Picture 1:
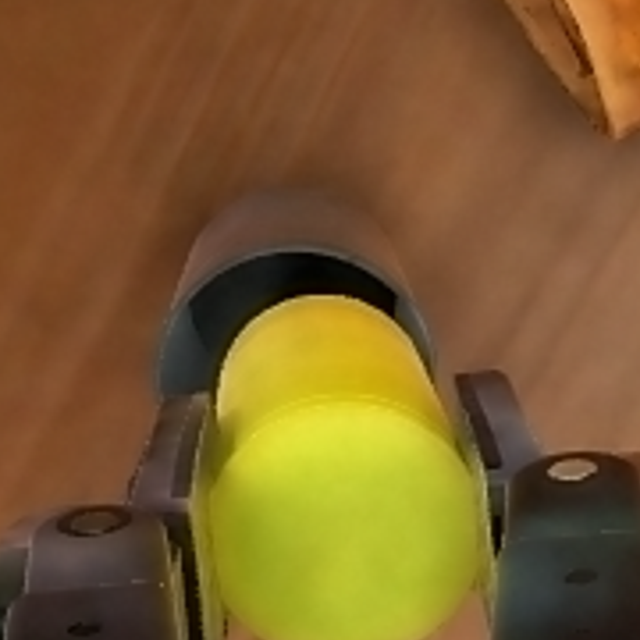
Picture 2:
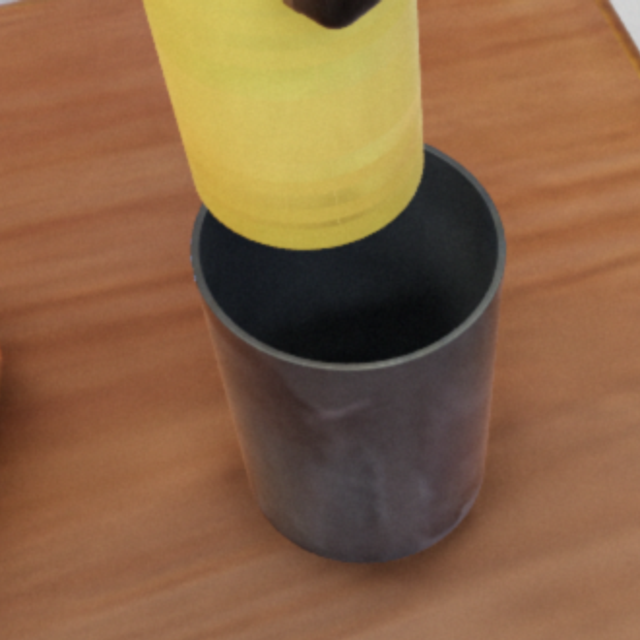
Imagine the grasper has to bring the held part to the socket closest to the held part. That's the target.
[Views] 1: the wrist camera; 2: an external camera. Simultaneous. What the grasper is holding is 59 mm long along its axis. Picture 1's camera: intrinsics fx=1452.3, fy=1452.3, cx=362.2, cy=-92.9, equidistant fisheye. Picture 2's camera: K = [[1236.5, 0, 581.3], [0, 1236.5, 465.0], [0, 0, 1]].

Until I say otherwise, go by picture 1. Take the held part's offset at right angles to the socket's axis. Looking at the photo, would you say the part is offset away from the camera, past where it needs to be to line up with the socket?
No
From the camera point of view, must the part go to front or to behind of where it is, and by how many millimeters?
To behind, 2.6 mm
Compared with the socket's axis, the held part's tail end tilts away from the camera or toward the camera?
toward
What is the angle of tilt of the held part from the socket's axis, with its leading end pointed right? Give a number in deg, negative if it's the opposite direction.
-1
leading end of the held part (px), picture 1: [322, 394]
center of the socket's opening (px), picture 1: [295, 382]
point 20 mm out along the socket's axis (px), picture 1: [297, 422]
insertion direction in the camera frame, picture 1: [-0.05, 0.04, 1.00]
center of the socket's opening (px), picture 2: [351, 241]
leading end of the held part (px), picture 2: [309, 160]
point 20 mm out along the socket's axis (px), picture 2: [343, 139]
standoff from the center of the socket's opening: 15.4 mm
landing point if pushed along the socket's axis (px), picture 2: [318, 238]
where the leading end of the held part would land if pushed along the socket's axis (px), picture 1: [319, 365]
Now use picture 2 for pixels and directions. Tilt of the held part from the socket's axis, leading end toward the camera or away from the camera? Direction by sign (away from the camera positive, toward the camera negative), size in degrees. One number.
1
